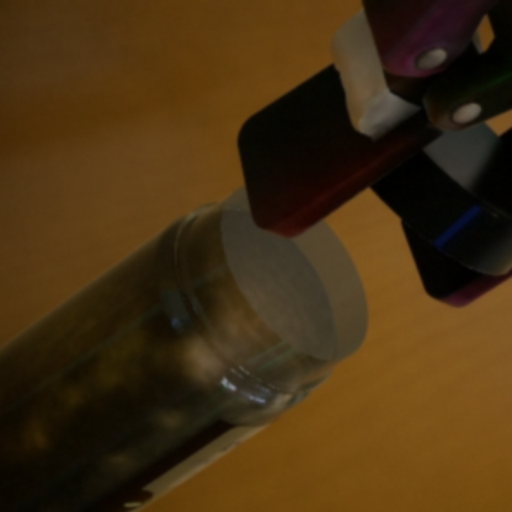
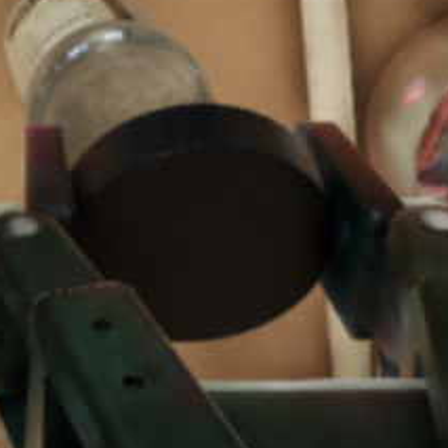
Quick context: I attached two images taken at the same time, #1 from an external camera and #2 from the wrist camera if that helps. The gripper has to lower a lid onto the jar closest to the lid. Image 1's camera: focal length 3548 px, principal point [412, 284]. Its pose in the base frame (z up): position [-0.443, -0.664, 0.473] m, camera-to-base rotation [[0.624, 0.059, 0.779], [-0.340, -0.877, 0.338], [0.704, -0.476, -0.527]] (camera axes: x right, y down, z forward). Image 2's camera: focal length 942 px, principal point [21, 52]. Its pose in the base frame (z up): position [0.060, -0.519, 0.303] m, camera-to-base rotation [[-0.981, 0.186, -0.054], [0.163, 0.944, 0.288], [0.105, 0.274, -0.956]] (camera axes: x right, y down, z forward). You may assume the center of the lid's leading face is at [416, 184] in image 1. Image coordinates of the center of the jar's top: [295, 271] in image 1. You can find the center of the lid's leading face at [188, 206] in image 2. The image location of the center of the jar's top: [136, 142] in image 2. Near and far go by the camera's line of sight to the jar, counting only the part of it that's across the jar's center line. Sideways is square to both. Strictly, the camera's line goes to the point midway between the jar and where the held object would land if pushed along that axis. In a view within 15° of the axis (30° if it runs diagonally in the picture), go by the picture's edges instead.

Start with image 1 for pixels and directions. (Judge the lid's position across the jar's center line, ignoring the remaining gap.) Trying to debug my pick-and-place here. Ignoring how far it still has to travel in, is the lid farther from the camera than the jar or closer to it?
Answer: Closer
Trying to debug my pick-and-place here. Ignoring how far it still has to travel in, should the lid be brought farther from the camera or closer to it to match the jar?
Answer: Farther
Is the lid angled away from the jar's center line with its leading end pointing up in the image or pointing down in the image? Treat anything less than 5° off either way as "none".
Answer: Down
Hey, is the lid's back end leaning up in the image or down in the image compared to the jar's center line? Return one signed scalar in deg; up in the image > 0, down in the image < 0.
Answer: 11
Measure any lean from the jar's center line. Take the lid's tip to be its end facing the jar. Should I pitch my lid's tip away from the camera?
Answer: Yes.
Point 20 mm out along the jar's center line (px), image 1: [375, 215]
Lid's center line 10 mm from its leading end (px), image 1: [455, 143]
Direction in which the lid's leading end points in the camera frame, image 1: [-0.66, 0.69, 0.30]
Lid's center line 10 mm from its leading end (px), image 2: [198, 249]
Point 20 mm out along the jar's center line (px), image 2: [161, 183]
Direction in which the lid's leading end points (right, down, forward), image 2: [0.00, -0.55, 0.84]
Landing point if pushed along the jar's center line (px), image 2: [145, 138]
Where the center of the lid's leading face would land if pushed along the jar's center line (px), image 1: [289, 272]
